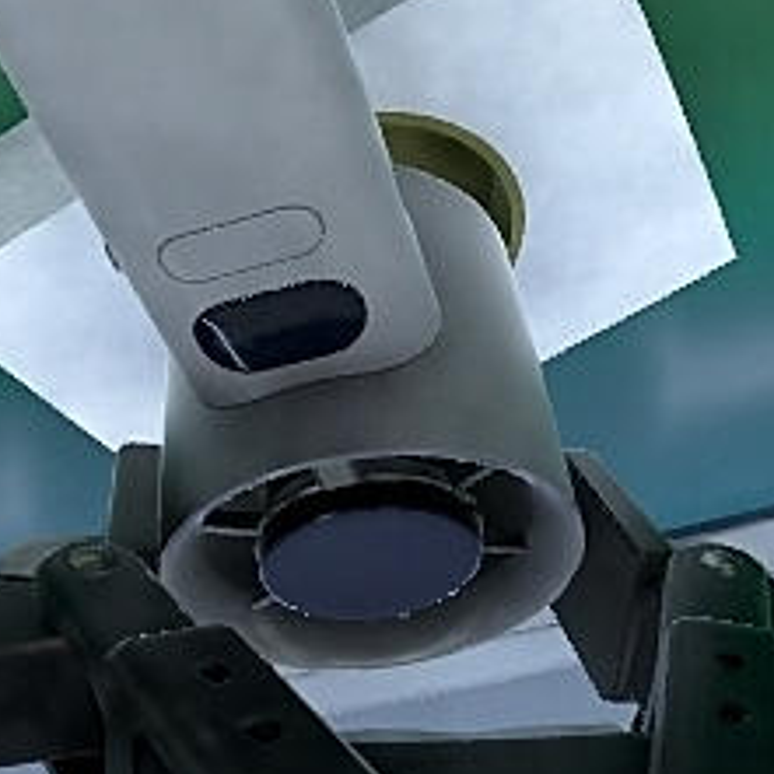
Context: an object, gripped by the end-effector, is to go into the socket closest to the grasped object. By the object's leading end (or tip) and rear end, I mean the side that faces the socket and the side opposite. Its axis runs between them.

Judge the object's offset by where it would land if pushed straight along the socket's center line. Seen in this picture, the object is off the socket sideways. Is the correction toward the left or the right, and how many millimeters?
Toward the right, 3.2 mm

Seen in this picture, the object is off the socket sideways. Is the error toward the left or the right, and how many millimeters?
Toward the left, 3.2 mm

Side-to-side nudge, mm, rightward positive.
3.2 mm

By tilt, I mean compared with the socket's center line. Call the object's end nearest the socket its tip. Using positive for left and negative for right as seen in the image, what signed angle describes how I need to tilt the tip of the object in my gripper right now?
8°

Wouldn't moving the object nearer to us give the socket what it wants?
No

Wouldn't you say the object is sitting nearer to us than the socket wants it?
Yes
